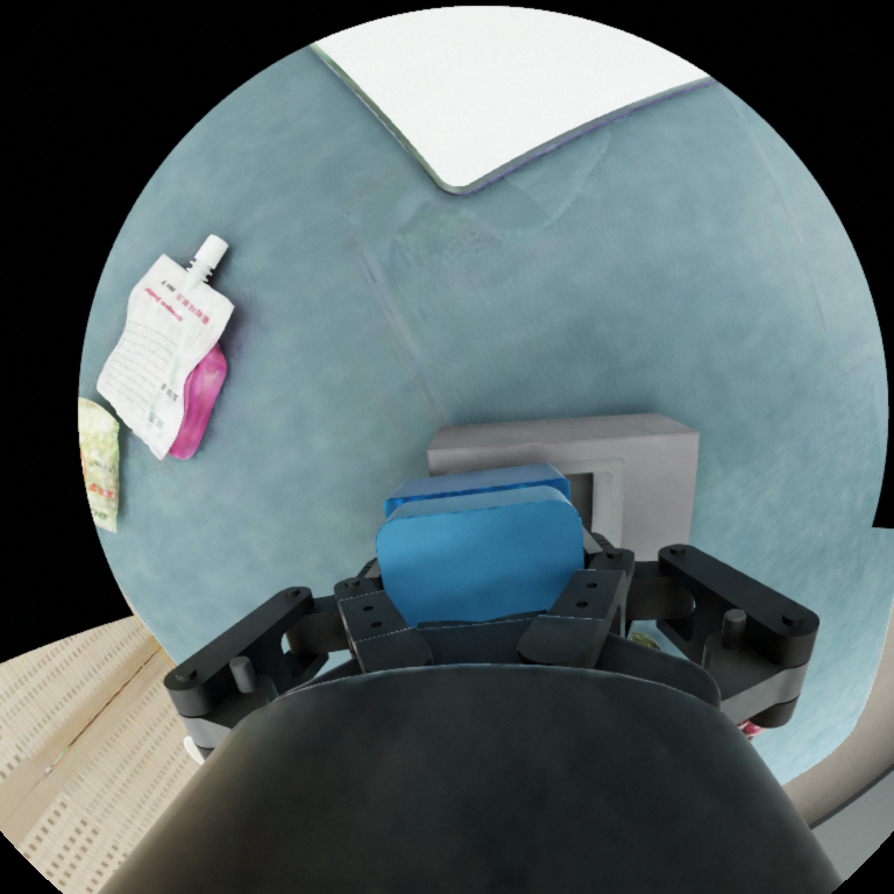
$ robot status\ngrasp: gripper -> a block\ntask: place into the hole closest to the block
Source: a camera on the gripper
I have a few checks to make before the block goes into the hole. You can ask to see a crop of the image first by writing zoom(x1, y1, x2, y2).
zoom(260, 370, 690, 800)
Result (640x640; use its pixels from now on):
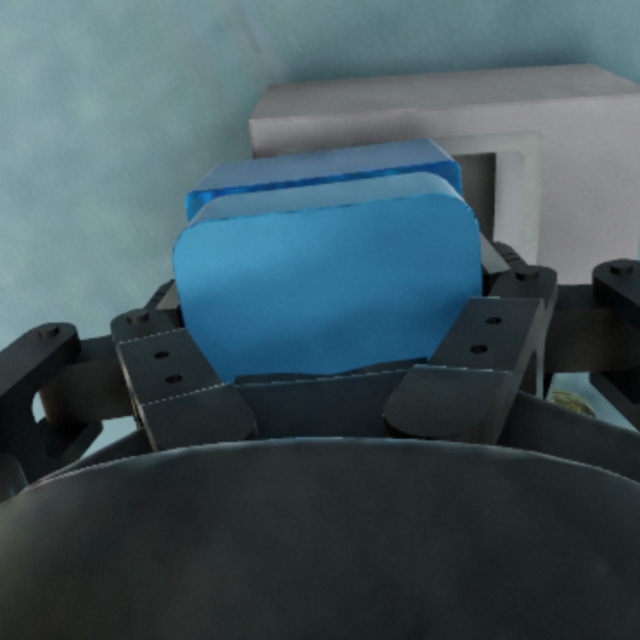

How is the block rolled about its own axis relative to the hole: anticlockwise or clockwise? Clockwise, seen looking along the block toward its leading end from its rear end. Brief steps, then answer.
Across its leading end, its midline runs from (230, 266) to (441, 241)
Matched to the hole, that would run from (229, 260) to (441, 247)
So it's rolled about 3° anticlockwise
So: Anticlockwise

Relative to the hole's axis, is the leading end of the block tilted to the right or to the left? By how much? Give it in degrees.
Left, 2 degrees

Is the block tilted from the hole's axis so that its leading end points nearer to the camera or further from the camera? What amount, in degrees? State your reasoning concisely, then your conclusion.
If it were straight, the block would be seen about 28° from end-on
It's seen about 19° from end-on
Its rear end leans 28 - 19 = 9° nearer to the camera, so its leading end points further from the camera
So: Further, 9 degrees

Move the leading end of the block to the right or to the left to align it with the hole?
Right

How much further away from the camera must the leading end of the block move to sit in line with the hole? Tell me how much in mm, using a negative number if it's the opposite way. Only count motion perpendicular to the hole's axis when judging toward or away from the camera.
9.5

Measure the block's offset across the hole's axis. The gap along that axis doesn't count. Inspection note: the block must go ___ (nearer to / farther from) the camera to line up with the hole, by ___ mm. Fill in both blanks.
Farther from, 9.5 mm
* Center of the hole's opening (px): (415, 261)
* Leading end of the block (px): (335, 255)
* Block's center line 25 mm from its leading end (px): (336, 287)
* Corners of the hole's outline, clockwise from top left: (298, 165), (525, 149), (512, 339), (314, 353)
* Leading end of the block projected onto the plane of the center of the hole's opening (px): (335, 243)
